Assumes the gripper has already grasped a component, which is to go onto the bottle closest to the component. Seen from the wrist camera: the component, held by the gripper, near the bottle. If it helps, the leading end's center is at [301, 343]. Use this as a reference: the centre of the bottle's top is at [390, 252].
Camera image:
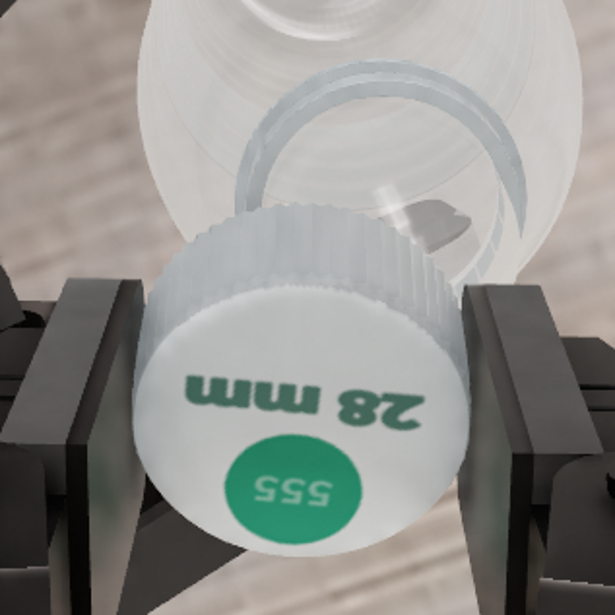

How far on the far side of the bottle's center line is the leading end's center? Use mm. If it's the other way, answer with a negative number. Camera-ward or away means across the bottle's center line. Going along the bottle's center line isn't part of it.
4
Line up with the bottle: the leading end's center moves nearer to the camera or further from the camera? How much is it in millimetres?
nearer, 4 mm
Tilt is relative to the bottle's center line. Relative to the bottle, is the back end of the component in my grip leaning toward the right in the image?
No
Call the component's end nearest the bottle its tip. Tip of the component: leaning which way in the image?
Right
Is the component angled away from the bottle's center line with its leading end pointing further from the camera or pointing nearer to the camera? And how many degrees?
nearer, 11.8 degrees
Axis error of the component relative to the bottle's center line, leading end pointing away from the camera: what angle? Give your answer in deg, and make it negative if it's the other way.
-11.8
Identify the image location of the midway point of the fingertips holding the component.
[299, 406]
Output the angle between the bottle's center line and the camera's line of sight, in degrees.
19.0 degrees
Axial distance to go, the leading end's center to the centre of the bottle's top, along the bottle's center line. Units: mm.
11 mm
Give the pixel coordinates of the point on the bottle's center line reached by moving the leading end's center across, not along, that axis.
[398, 289]
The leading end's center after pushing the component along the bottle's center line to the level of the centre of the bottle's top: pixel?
[300, 303]
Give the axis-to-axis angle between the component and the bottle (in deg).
12.1 degrees
